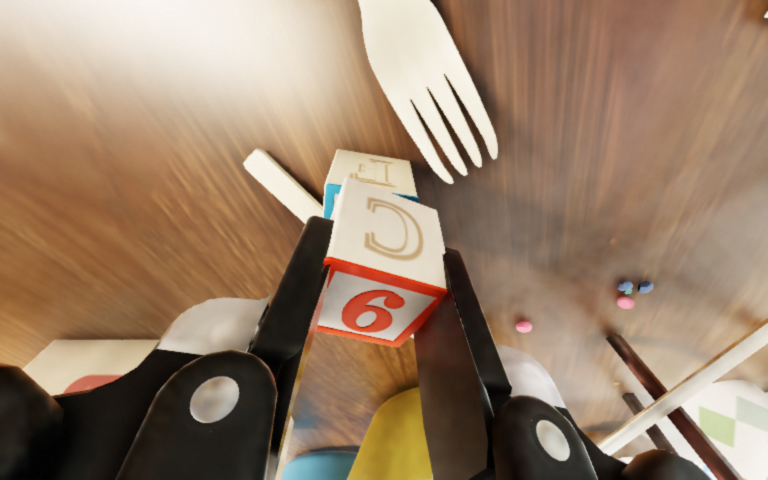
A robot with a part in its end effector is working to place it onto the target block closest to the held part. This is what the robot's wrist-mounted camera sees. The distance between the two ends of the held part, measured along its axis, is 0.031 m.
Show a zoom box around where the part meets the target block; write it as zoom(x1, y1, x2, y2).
zoom(280, 120, 480, 320)
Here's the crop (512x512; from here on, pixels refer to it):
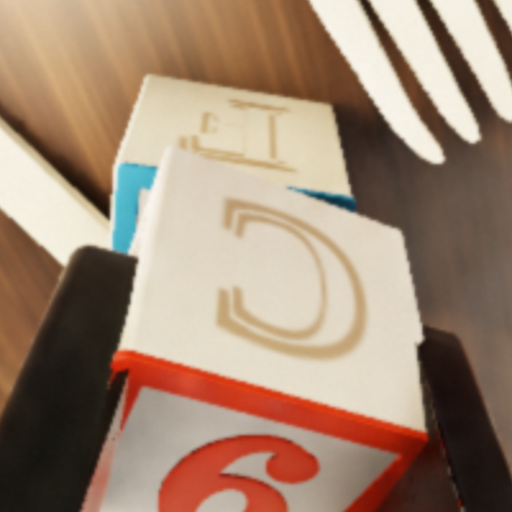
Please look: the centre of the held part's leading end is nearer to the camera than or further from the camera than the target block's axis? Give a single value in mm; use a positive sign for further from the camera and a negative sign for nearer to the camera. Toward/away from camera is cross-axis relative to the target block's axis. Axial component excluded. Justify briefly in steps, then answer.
Leading end at [243, 278], target block at [220, 279]
Gap along the axis ≈ 2.3 mm
Pushed straight on, it lands at [244, 267]
Its miss has a component of 13.5 px nearer to the camera
Scale that way ≈ 6.5 px/mm
Offset = 13.5 / 6.5 = 2.1 mm
Answer: -2.1
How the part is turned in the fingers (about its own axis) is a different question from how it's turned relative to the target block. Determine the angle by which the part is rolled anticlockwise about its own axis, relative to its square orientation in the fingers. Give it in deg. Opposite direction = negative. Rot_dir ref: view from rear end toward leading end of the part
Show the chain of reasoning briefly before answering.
Across its leading end, its midline runs from [132, 240] to [346, 312]
Square in the fingers, that would run from [130, 249] to [350, 305]
So it's rolled about 6° clockwise
Answer: -6
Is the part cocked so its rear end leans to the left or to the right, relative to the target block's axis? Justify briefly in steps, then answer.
Leading end at [243, 278]
30 mm back along its center line: [223, 488]
If it were straight, that would be at [236, 464]
The difference has a component of 11.3 px to the left
At about 10.92 px/mm, that's 11.3 / 10.92 = 1.0 mm
Its rear end leans asin(1.0 / 30) = 2° that way, so its leading end points to the right
Answer: left
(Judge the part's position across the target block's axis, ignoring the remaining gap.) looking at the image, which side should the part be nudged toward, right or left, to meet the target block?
left
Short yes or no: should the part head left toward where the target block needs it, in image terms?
Yes
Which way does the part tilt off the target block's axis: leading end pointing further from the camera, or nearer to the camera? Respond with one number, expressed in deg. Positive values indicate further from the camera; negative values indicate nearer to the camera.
-7
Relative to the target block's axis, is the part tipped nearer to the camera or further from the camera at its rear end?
further
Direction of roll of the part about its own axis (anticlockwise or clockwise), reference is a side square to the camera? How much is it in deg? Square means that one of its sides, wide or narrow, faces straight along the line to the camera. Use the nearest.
17° clockwise
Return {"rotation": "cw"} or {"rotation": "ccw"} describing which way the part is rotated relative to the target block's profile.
{"rotation": "cw"}
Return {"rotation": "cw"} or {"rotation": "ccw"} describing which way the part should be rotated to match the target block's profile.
{"rotation": "ccw"}
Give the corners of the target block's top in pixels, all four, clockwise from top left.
[109, 161], [358, 199], [309, 374], [102, 348]
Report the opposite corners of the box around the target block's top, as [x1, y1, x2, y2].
[102, 161, 358, 374]
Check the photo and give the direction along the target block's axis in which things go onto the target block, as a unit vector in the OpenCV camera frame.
[0.00, -0.59, 0.81]
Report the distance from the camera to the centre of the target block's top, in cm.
9.0 cm
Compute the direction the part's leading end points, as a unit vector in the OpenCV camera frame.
[0.04, -0.69, 0.73]
